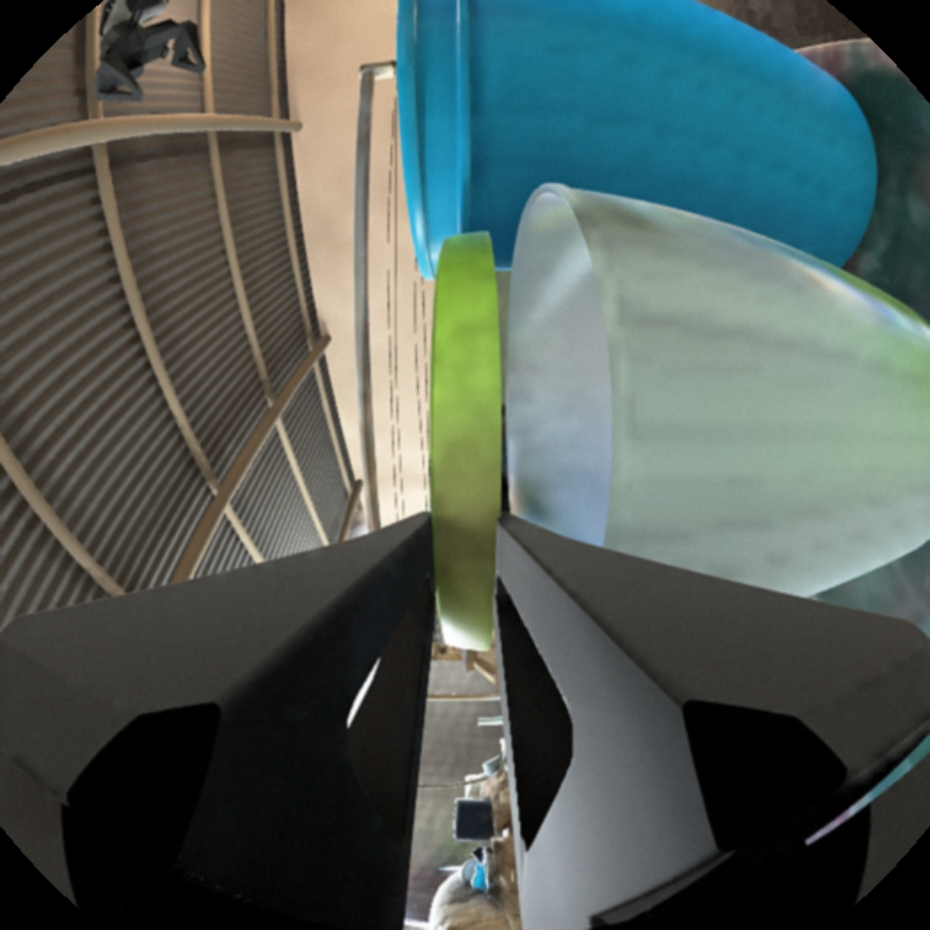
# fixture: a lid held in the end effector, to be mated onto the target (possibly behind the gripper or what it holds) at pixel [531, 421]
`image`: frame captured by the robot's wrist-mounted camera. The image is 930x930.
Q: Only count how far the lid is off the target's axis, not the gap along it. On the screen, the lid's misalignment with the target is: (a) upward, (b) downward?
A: (b) downward

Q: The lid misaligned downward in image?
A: Yes

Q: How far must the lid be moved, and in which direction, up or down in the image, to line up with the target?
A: 5.9 mm up

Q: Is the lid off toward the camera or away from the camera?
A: away from the camera
